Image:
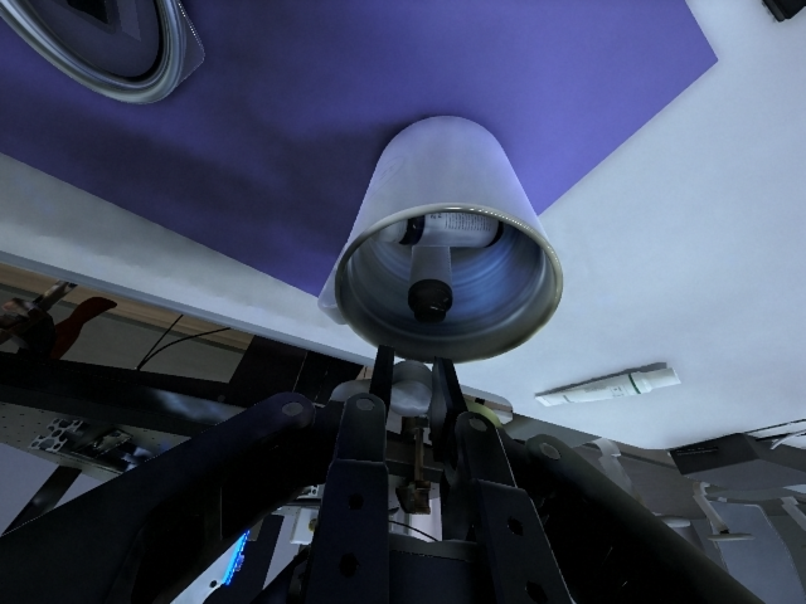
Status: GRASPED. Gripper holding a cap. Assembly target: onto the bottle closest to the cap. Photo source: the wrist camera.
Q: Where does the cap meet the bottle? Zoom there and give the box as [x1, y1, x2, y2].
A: [340, 270, 490, 420]
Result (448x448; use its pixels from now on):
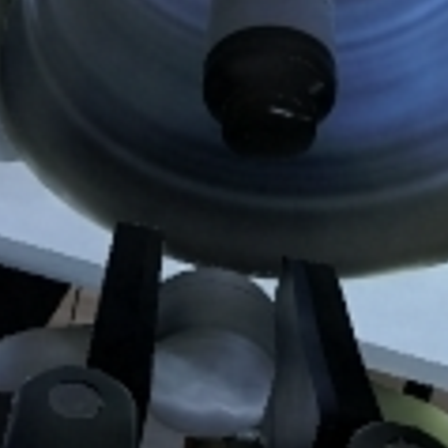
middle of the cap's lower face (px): [208, 321]
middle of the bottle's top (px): [268, 133]
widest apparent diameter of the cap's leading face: 137 px
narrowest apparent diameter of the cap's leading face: 107 px
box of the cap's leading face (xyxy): [140, 266, 277, 373]
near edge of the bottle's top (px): [270, 100]
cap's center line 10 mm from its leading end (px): [207, 369]
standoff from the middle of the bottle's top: 29.6 mm
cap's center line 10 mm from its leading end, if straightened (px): [204, 384]
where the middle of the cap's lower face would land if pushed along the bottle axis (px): [219, 171]
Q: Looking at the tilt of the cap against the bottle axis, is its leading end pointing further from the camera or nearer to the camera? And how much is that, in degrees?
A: 20.9 degrees further
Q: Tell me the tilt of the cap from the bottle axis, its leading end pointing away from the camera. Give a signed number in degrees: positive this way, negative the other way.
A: +20.9
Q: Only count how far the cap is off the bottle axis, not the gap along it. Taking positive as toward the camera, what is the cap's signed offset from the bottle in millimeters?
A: -11.1 mm
